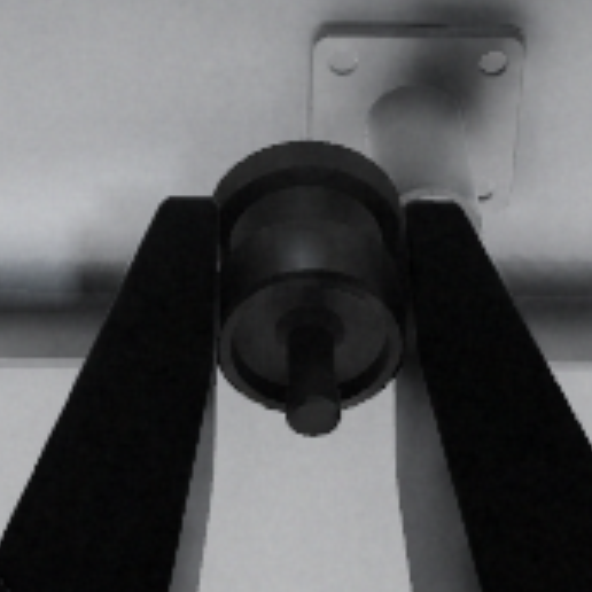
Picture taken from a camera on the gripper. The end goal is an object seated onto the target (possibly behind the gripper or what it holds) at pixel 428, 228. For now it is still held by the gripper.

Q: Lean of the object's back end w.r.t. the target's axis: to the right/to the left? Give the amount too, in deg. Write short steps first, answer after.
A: Leading end at (304, 215)
20 mm back along its center line: (312, 396)
If it were straight, that would be at (313, 381)
The difference has a component of 2.5 px to the left
At about 14.78 px/mm, that's 2.5 / 14.78 = 0.2 mm
Its back end leans asin(0.2 / 20) = 1° that way, so its leading end points to the right
=> left, 1°

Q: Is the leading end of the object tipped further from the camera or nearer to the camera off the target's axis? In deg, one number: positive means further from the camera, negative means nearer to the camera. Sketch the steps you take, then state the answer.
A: If it were straight, the object would be seen about 34° from end-on
It's seen about 38° from end-on
Its back end leans 38 - 34 = 4° further from the camera, so its leading end points nearer to the camera
=> -4

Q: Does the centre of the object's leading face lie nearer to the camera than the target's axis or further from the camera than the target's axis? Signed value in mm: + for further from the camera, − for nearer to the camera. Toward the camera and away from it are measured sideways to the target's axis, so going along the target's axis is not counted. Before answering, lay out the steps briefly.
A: Leading end at (304, 215), target at (428, 228)
Gap along the axis ≈ 2.6 mm
Pushed straight on, it lands at (303, 196)
Its miss has a component of 44.1 px nearer to the camera
Scale that way ≈ 10.7 px/mm
Offset = 44.1 / 10.7 = 4.1 mm
=> -4.1

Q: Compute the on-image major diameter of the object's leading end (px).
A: 195 px

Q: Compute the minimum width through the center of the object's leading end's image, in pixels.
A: 153 px

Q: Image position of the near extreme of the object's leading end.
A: (294, 136)

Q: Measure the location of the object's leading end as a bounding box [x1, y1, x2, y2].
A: [207, 136, 402, 289]

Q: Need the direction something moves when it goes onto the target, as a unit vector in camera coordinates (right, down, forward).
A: [0.00, -0.54, 0.84]

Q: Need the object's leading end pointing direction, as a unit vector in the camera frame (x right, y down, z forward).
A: [0.00, -0.60, 0.80]

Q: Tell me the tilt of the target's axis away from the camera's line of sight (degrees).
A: 35°

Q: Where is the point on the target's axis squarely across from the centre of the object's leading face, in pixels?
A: (431, 247)
